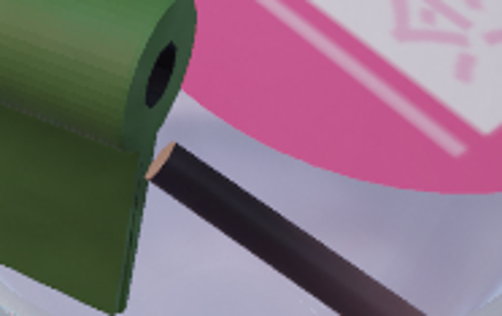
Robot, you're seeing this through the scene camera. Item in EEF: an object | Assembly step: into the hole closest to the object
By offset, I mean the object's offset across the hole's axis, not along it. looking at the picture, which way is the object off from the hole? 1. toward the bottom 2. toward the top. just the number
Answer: 1

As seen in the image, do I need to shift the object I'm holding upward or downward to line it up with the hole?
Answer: upward

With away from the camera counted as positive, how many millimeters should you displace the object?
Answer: 5 mm

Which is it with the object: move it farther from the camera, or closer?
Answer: Move it farther from the camera, 5 mm.

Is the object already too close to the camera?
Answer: Yes

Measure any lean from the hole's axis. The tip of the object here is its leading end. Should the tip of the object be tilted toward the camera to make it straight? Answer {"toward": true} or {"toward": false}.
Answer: {"toward": false}

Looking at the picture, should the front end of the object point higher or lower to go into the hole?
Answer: lower

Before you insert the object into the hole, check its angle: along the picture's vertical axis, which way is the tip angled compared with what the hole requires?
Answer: Up
